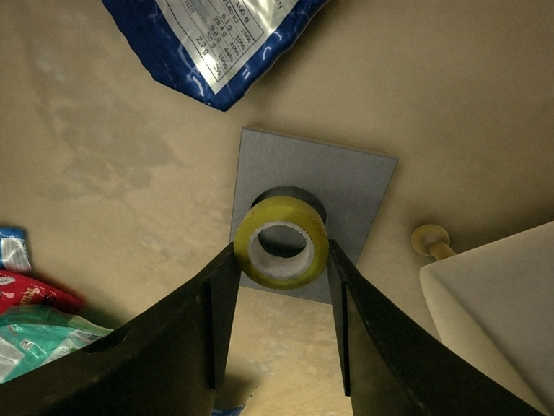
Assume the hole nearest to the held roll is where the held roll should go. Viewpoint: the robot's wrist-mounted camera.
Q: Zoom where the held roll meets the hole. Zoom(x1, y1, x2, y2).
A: zoom(200, 150, 370, 320)
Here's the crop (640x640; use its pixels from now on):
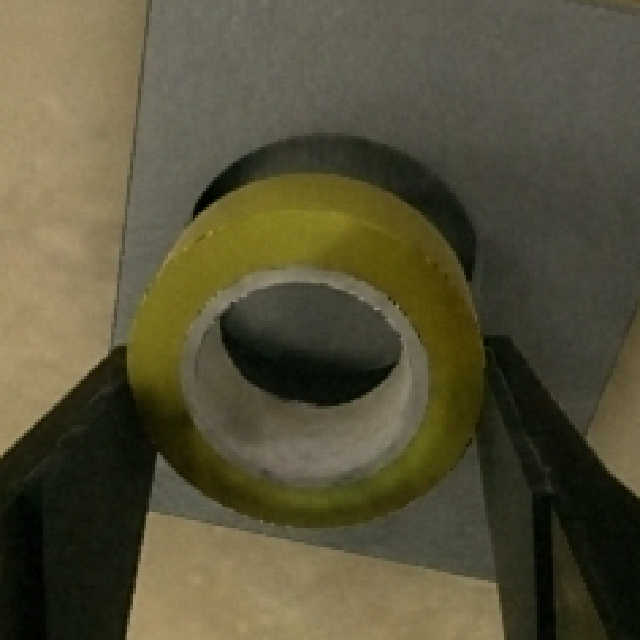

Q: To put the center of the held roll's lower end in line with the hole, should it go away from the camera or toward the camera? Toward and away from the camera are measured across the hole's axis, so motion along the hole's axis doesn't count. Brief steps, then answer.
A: Leading end at (312, 325), hole at (327, 279)
Gap along the axis ≈ 19.4 mm
Pushed straight in, it lands at (319, 267)
Its miss has a component of 10.6 px toward the camera
Scale that way ≈ 5.1 px/mm
Offset = 10.6 / 5.1 = 2.1 mm
=> Away

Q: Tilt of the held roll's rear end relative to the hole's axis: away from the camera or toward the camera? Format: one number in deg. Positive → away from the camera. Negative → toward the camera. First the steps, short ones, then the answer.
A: Leading end at (312, 325)
10 mm back along its center line: (307, 357)
If it were straight, that would be at (307, 361)
The difference has a component of 4.2 px toward the camera
At about 5.96 px/mm, that's 4.2 / 5.96 = 0.7 mm
Its rear end leans asin(0.7 / 10) = 4° that way, so its leading end points away from the camera
=> -4
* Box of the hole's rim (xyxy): [178, 134, 482, 405]
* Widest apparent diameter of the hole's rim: 304 px
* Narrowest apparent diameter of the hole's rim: 270 px
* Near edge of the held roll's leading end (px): (329, 173)
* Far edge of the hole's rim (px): (313, 404)
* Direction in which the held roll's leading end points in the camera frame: [0.10, -0.33, 0.94]
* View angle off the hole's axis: 28°
